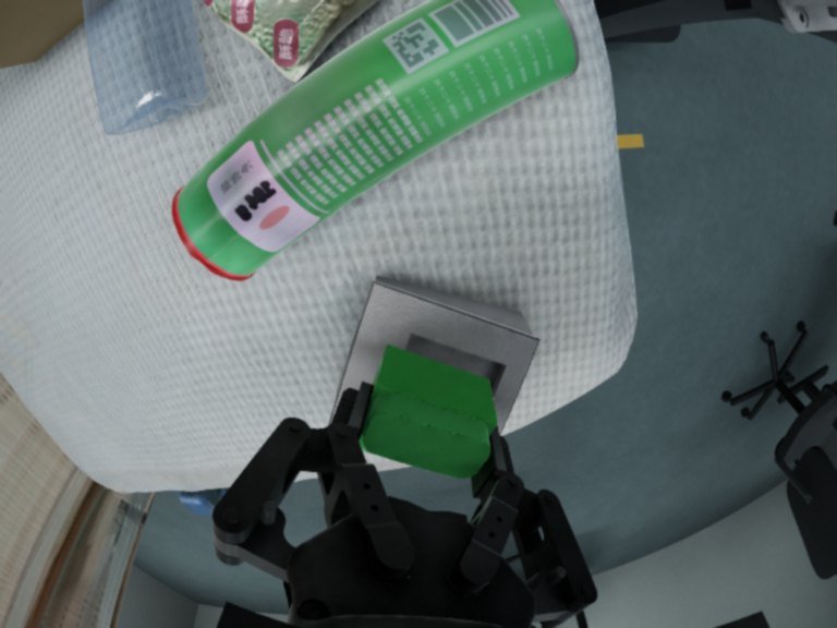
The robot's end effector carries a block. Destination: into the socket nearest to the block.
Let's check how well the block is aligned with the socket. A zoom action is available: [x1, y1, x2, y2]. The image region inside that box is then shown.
[300, 270, 560, 530]
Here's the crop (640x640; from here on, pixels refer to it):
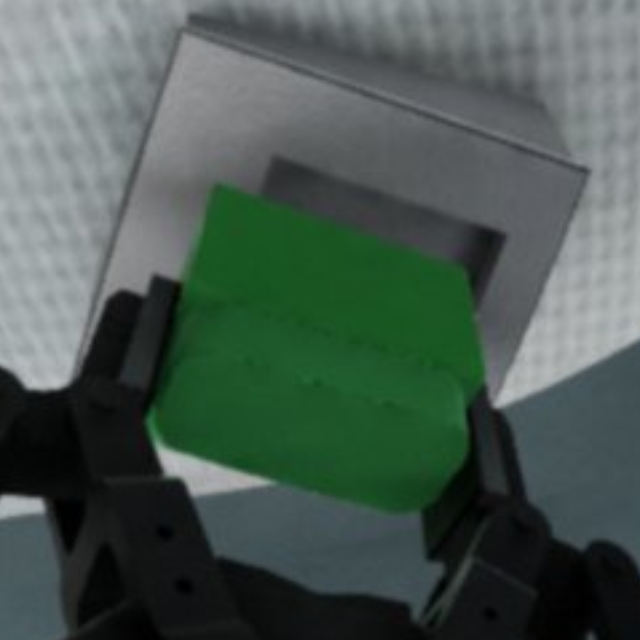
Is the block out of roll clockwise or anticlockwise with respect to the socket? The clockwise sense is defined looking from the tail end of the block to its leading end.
clockwise
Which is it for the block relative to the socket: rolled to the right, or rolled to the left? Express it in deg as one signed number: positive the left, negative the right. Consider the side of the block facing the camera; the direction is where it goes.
-2
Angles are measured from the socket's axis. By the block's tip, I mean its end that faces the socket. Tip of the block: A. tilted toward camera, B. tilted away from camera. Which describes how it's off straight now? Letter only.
A
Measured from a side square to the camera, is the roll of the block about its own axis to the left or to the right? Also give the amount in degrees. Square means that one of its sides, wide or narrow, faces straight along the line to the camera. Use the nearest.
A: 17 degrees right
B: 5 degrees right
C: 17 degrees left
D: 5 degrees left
A
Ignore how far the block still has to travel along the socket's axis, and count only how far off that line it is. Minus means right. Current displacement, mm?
13.1 mm
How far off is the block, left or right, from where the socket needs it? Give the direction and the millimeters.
13.1 mm left
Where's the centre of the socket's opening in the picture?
[351, 305]
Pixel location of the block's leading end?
[298, 324]
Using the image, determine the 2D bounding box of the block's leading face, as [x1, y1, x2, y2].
[144, 181, 466, 440]
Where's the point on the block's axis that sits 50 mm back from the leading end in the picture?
[286, 476]
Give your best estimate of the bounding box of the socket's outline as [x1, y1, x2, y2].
[198, 154, 507, 439]
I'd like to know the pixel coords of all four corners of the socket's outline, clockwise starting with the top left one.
[272, 154], [507, 234], [422, 439], [198, 369]
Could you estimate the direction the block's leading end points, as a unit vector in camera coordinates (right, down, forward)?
[0.05, -0.40, 0.92]
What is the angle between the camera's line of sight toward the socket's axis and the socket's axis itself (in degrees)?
19 degrees
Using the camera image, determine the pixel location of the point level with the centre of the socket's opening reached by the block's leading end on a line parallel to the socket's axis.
[299, 305]
